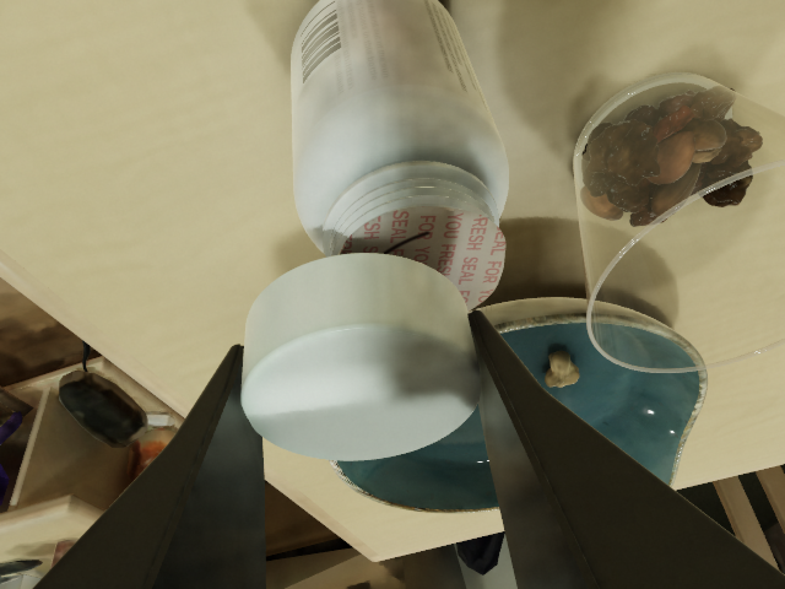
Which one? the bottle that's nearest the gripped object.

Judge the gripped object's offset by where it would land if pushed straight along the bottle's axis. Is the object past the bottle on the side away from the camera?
Yes

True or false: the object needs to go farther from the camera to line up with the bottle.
False

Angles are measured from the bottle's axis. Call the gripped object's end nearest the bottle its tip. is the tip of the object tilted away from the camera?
yes

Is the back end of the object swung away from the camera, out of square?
No

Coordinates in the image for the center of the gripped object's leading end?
(358, 332)

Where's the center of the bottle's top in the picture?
(420, 276)

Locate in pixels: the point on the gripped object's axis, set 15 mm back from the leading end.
(363, 395)

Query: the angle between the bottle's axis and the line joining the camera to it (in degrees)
48°

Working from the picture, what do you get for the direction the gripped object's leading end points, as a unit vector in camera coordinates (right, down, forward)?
[-0.10, -0.73, 0.67]

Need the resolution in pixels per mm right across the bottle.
4.8

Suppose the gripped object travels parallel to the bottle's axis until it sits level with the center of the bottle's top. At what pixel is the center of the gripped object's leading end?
(354, 296)

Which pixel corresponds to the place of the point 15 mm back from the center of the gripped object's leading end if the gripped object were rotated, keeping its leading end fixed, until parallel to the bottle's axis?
(365, 396)

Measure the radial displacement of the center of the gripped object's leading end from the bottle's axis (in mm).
15 mm
